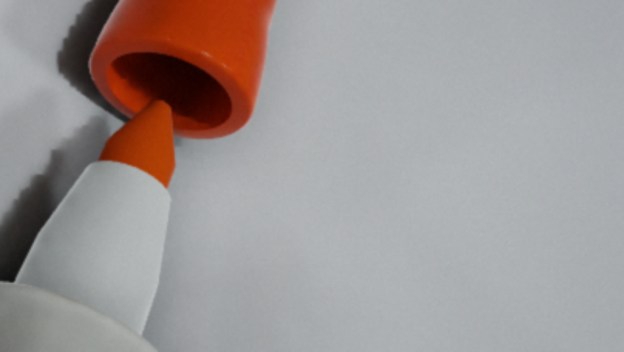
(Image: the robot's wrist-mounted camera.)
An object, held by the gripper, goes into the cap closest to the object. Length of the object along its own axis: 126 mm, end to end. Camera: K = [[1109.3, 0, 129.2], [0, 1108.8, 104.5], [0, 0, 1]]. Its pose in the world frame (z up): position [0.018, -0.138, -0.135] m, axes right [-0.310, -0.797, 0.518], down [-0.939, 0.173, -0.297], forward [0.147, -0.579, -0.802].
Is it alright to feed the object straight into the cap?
Yes. It's lined up and straight, so push it straight in.
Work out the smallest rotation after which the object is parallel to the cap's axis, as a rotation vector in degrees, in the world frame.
[0, 0, 1]
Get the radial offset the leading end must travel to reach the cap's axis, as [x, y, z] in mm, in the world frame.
[-0.6, -0.6, -1.4]
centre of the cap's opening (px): [168, 92]
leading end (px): [163, 100]
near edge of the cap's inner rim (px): [181, 59]
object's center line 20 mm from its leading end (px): [75, 314]
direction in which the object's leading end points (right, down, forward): [0.34, -0.80, 0.50]
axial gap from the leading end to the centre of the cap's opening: 1.9 mm
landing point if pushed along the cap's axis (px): [170, 82]
